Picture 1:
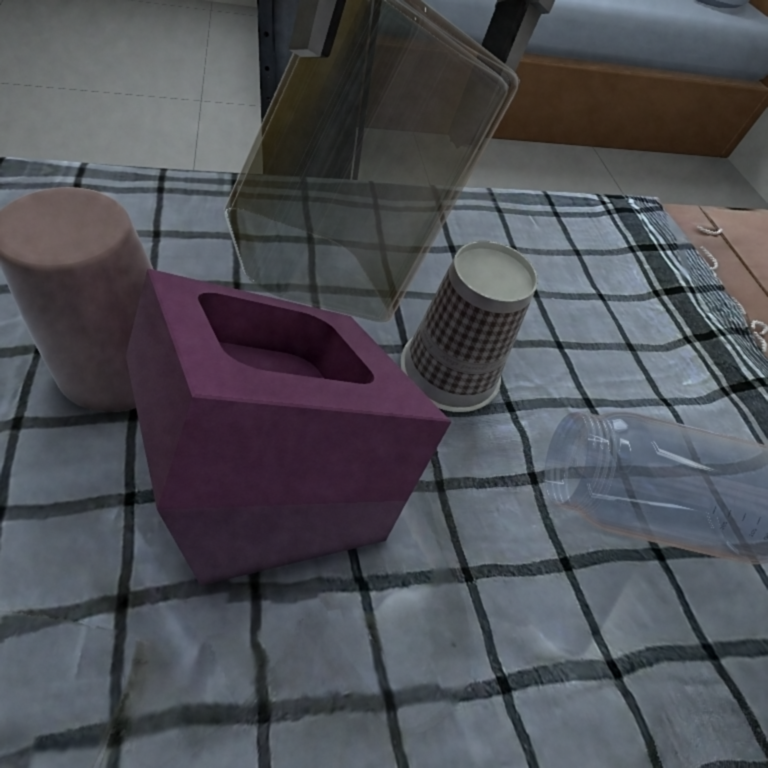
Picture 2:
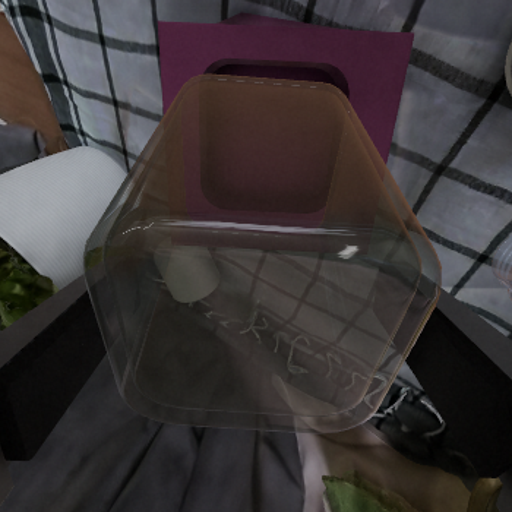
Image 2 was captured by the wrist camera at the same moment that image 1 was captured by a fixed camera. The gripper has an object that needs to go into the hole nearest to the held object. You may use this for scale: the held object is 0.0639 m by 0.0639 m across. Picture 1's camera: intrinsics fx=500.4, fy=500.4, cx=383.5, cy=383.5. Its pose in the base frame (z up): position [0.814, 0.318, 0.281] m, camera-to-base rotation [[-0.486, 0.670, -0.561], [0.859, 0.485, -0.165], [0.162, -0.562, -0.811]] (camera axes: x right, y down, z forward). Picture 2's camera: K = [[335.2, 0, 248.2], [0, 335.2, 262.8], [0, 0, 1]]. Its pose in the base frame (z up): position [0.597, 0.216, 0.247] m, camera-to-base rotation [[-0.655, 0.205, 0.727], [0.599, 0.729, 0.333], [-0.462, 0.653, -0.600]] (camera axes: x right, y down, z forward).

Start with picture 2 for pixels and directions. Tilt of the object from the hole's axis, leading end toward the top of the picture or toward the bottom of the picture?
up

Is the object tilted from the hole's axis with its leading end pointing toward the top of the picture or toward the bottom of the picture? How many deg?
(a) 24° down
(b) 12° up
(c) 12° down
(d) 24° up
b

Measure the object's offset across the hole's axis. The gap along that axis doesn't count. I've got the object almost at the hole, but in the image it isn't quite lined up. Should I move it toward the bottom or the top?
top

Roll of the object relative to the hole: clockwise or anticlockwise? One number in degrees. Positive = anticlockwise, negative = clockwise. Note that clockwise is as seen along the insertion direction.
-1

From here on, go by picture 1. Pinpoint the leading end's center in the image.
(308, 264)

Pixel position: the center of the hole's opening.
(287, 336)

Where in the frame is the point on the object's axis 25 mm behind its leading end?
(336, 208)

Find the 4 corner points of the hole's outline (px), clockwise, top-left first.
(192, 287), (324, 317), (385, 387), (230, 365)

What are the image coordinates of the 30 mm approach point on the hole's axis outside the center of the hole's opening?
(310, 274)

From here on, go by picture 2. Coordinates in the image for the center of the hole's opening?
(270, 143)

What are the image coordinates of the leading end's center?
(258, 167)

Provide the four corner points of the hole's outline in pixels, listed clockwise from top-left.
(197, 56), (354, 64), (330, 214), (200, 208)

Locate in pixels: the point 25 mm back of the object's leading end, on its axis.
(257, 195)

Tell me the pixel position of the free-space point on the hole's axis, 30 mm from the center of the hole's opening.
(272, 151)

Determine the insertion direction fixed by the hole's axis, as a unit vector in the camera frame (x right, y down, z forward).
[0.03, -0.43, 0.90]

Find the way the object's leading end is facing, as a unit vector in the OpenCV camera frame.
[0.03, -0.61, 0.79]

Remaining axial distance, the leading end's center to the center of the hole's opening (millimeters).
35.5 mm

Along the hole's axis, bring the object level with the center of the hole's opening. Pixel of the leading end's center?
(258, 155)

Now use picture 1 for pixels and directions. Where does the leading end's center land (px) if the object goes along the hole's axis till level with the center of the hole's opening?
(280, 340)

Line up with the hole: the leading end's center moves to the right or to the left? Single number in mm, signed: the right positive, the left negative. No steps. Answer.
2.1

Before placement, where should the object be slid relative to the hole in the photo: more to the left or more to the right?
It should be slid more to the right.
